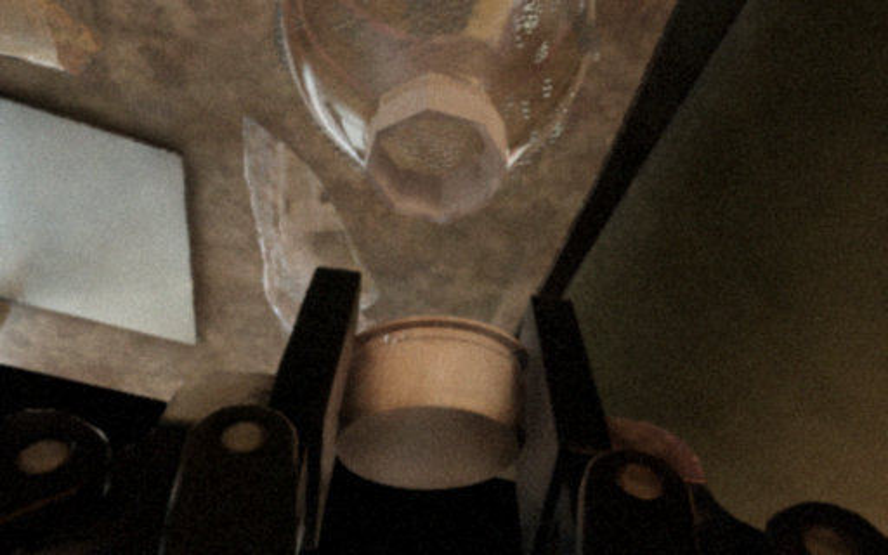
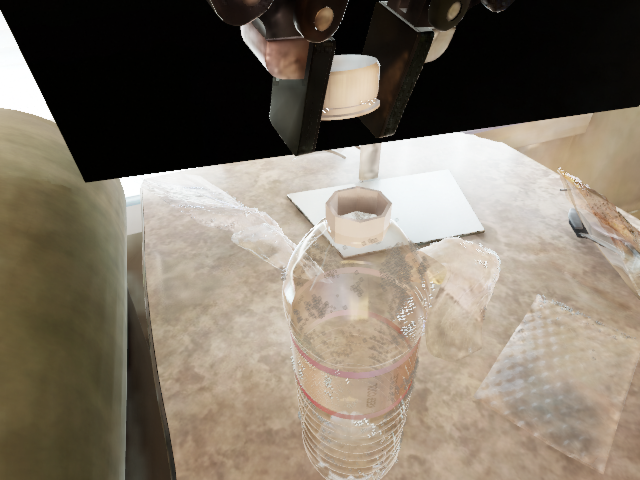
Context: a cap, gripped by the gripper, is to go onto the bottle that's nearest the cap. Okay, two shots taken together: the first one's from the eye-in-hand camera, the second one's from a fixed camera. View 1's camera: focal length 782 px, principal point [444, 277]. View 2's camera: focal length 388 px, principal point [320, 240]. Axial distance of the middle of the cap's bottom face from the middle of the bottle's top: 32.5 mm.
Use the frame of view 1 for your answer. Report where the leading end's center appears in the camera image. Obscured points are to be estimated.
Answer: [433, 370]
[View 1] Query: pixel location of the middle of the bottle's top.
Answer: [434, 170]
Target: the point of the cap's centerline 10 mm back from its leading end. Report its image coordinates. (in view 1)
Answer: [432, 427]
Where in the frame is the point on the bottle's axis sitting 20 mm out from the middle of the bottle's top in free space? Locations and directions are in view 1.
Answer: [433, 251]
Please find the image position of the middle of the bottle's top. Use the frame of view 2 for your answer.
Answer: [358, 203]
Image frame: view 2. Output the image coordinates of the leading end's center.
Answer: [335, 106]
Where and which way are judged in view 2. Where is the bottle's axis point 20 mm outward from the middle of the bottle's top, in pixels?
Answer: [361, 153]
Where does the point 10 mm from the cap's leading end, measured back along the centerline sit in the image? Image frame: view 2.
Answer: [334, 76]
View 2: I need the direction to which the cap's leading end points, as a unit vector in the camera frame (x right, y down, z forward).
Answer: [0.07, 0.82, 0.57]
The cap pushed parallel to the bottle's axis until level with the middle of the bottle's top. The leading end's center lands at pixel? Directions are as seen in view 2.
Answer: [335, 188]
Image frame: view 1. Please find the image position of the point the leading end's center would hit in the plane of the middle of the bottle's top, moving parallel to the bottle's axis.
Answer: [435, 228]
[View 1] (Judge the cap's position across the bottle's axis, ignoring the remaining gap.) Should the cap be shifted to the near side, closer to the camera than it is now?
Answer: Yes
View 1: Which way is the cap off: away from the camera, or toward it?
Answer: away
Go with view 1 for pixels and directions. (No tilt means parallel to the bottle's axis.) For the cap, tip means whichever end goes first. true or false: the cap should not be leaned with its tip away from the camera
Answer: false
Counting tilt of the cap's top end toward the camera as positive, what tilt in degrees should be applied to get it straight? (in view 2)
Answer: 4°
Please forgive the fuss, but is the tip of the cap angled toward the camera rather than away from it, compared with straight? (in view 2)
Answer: Yes
